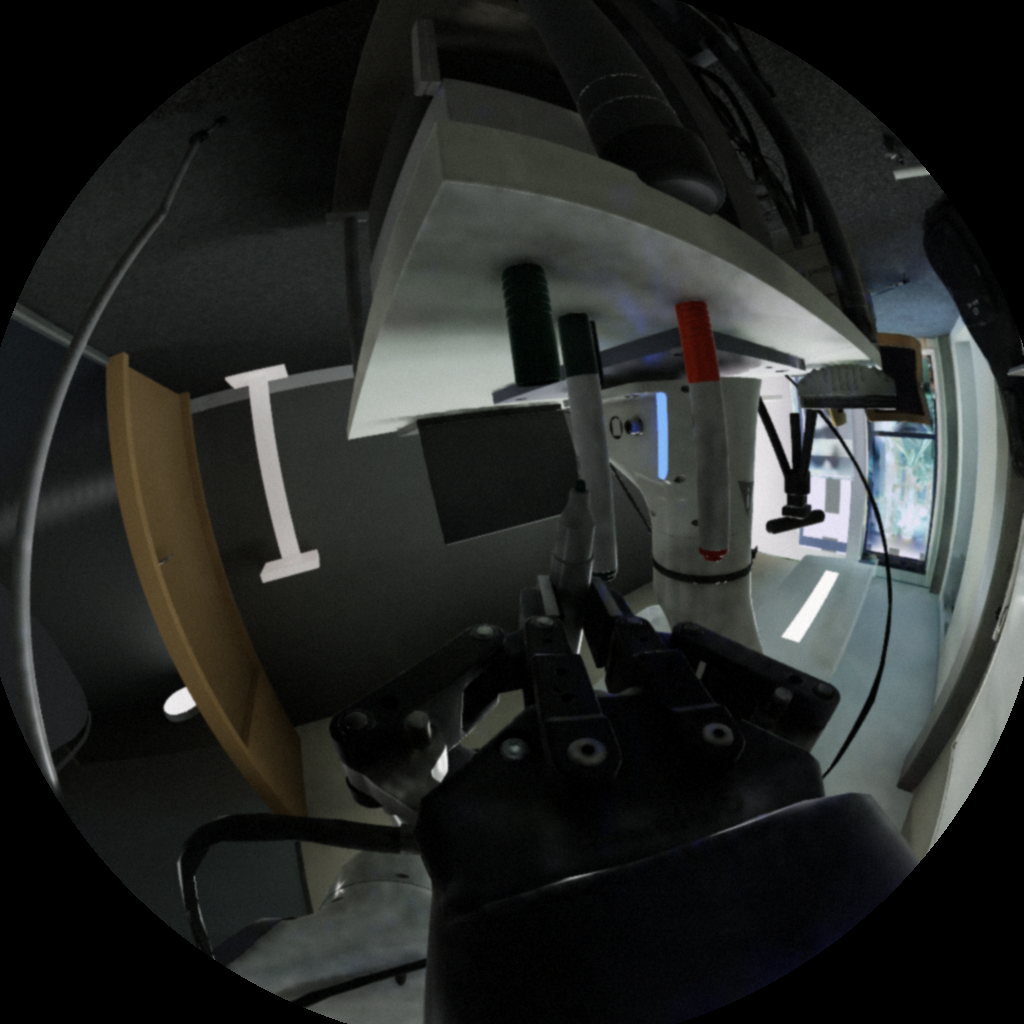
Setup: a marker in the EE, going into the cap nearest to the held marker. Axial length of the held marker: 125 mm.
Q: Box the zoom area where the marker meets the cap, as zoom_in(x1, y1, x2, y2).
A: zoom_in(440, 290, 680, 530)
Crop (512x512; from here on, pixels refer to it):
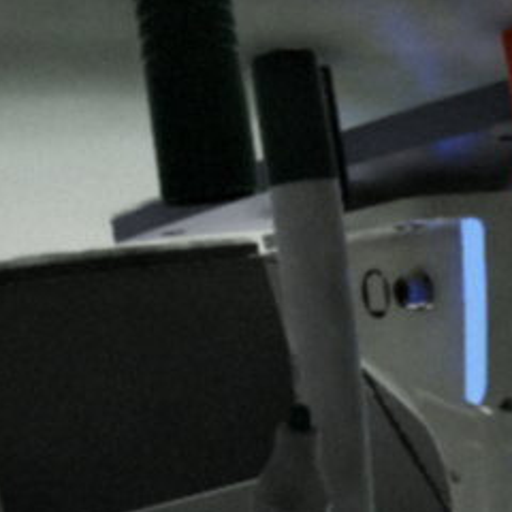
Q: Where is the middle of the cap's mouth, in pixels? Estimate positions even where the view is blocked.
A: (211, 197)
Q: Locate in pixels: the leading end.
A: (300, 404)
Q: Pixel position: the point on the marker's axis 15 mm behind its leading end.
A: (293, 487)
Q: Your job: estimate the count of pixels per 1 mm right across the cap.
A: 6.2
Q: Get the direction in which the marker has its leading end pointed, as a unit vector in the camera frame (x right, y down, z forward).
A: [0.02, -0.91, -0.41]
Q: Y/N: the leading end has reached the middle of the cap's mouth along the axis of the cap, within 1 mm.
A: no
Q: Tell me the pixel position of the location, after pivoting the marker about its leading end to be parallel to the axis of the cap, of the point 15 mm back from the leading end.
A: (310, 492)
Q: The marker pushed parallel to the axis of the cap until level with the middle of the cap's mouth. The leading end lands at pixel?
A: (271, 190)
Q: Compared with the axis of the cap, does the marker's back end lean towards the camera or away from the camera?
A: away
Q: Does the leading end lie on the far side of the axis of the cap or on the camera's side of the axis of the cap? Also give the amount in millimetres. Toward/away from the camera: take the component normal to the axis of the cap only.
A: Can't tell exactly from this view: probably between 1.0 mm to the camera's side and 11.0 mm to the far side. A closer look or another angle would help.
